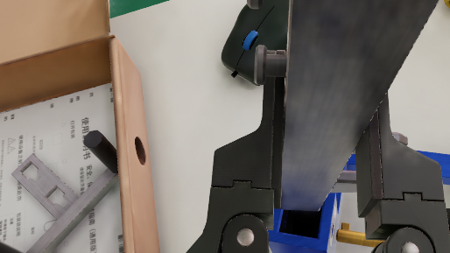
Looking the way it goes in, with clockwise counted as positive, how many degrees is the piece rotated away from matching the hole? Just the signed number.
-8.5

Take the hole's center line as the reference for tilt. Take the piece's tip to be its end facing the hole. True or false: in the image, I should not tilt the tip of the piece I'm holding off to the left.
True

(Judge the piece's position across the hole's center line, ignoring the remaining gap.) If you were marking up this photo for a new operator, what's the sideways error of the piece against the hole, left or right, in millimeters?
Right, 3 mm

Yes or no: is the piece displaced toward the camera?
No

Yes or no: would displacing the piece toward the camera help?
Yes

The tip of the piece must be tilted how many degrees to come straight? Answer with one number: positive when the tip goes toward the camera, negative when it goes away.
+12.2°
